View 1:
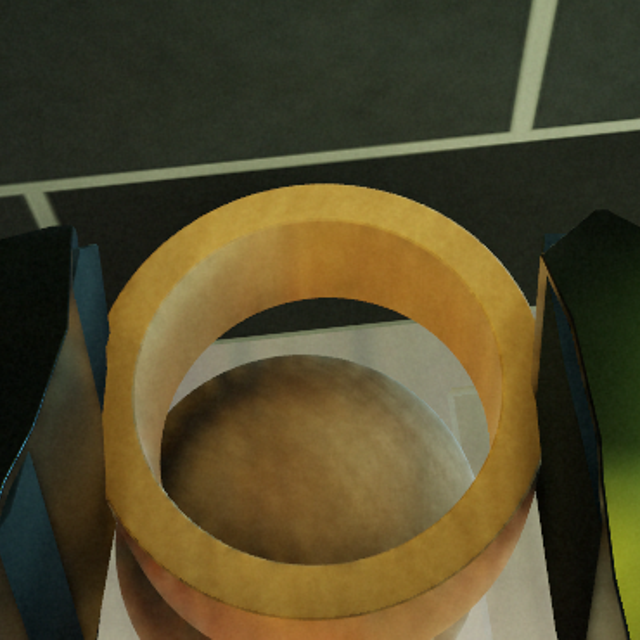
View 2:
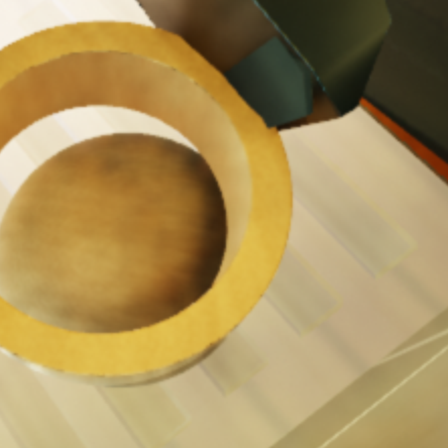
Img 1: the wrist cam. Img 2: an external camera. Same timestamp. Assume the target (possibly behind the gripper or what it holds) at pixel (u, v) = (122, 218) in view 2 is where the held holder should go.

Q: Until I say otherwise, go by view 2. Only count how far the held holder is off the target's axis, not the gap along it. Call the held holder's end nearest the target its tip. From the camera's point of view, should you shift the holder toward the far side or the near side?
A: The far side

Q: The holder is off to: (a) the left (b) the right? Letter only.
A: a

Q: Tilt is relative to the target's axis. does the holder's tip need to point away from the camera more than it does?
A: no

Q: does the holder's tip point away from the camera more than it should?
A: yes

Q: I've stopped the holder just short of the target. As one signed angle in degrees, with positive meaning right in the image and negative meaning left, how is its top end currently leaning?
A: 2°

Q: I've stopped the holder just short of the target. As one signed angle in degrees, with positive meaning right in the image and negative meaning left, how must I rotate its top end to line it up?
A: -2°

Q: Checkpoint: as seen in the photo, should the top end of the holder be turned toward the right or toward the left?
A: left
